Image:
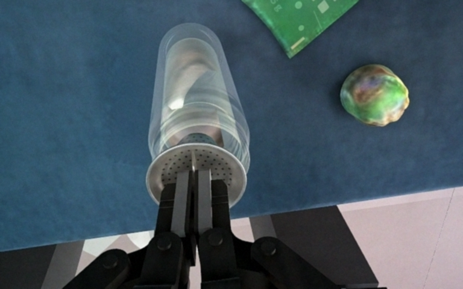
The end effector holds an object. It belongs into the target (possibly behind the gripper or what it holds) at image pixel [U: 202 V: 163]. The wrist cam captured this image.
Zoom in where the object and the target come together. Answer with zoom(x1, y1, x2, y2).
zoom(80, 10, 300, 230)
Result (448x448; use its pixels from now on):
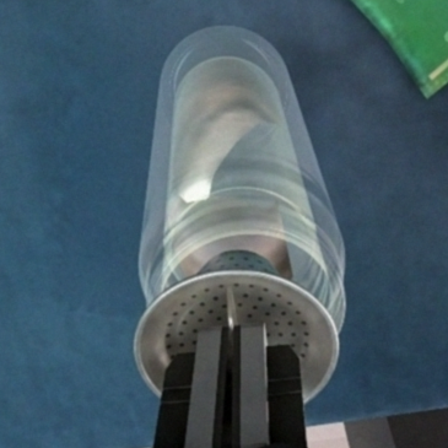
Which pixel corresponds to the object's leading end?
(238, 282)
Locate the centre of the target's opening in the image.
(248, 313)
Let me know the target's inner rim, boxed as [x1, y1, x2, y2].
[158, 235, 335, 382]
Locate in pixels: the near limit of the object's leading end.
(235, 247)
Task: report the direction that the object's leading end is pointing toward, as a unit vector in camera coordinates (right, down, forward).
[-0.06, -0.59, 0.81]
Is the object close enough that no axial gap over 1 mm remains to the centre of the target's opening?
No
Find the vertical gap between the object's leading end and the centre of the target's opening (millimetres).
11.7
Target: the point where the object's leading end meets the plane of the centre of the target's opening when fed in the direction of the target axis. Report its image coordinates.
(236, 259)
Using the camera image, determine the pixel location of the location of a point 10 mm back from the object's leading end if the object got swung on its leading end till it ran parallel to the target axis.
(240, 303)
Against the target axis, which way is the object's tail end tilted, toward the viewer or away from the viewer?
Away
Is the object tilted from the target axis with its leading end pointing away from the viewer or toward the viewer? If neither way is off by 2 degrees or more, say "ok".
Toward
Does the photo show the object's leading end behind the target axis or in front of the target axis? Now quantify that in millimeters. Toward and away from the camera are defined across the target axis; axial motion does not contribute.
17.3 mm in front
